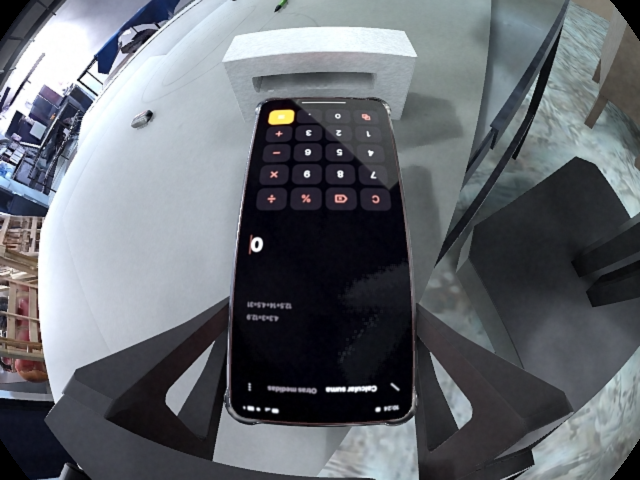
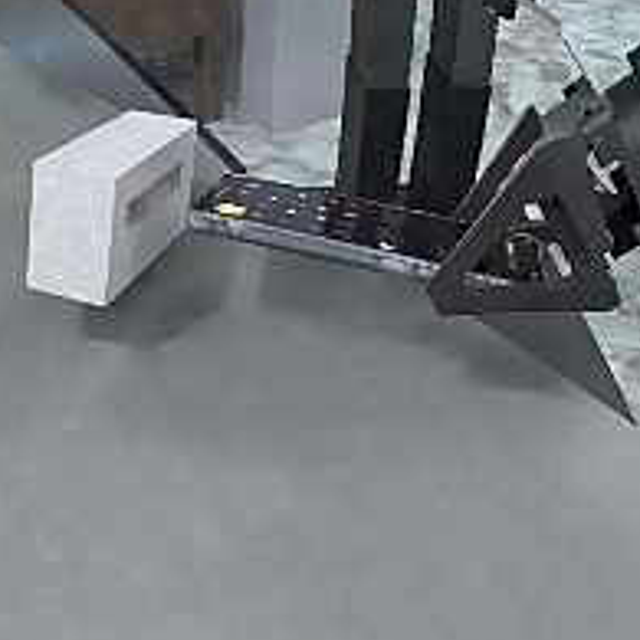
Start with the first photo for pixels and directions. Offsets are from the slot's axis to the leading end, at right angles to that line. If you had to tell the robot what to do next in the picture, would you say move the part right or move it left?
I'd say move it left.

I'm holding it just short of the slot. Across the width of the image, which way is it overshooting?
To the right.

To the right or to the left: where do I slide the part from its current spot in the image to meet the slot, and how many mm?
To the left, 5.5 mm

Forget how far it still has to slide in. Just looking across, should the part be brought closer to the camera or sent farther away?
farther away
